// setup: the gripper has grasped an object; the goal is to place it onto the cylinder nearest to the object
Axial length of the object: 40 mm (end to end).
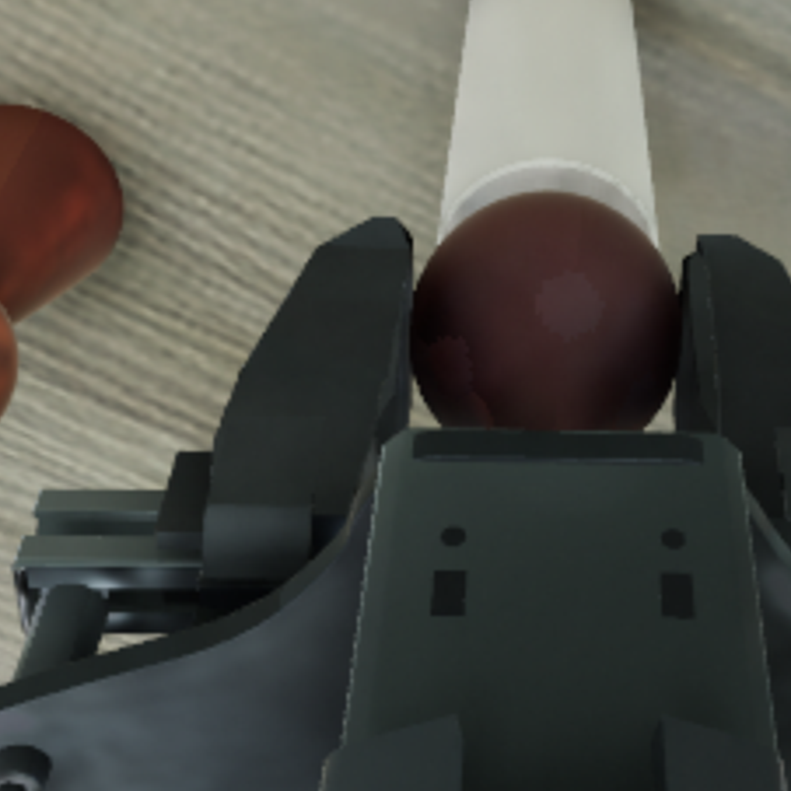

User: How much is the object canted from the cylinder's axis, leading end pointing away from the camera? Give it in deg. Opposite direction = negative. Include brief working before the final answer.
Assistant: If it were straight, the object would be seen about 30° from end-on
It's seen about 29° from end-on
Its tail end leans 30 - 29 = 1° closer to the camera, so its leading end points farther from the camera
Final answer: +1
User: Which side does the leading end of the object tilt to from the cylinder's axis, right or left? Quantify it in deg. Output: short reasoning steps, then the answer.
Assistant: Leading end at (547, 291)
20 mm back along its center line: (545, 379)
If it were straight, that would be at (546, 382)
The difference has a component of 0.4 px left
At about 8.94 px/mm, that's 0.4 / 8.94 = 0.0 mm
Its tail end leans asin(0.0 / 20) = 0° that way
Final answer: 0 deg
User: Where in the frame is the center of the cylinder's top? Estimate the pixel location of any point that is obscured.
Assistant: (547, 265)
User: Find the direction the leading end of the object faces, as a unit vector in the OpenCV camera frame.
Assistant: [-0.07, -0.37, 0.93]
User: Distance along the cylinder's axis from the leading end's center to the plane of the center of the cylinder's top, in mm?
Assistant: 12.5 mm
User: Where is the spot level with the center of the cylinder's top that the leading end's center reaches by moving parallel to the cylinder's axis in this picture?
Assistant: (547, 243)
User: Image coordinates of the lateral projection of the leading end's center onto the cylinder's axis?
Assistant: (547, 314)
